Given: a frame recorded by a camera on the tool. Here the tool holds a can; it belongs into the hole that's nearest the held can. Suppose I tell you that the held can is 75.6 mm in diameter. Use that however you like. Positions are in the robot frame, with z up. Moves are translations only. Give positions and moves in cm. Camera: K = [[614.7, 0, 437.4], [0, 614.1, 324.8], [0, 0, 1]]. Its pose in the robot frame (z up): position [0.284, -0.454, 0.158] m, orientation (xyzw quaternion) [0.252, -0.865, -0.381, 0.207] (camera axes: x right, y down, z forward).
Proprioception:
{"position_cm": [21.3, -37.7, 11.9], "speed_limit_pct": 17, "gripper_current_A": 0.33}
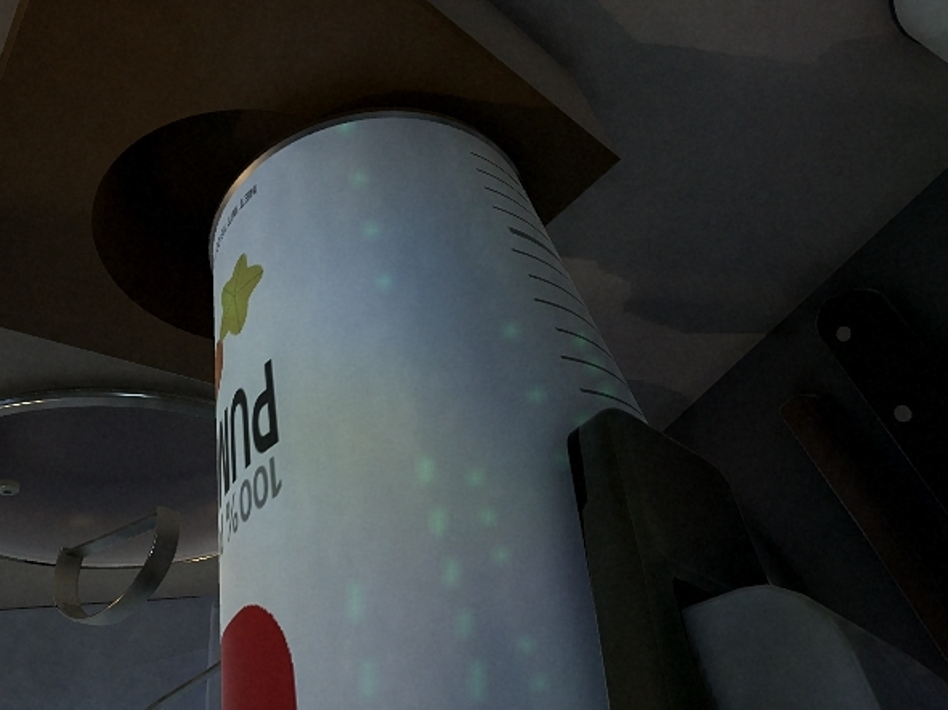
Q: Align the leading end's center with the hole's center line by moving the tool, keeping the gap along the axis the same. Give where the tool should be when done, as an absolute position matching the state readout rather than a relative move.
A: [23.3, -35.9, 11.9]

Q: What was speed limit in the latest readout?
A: 17%
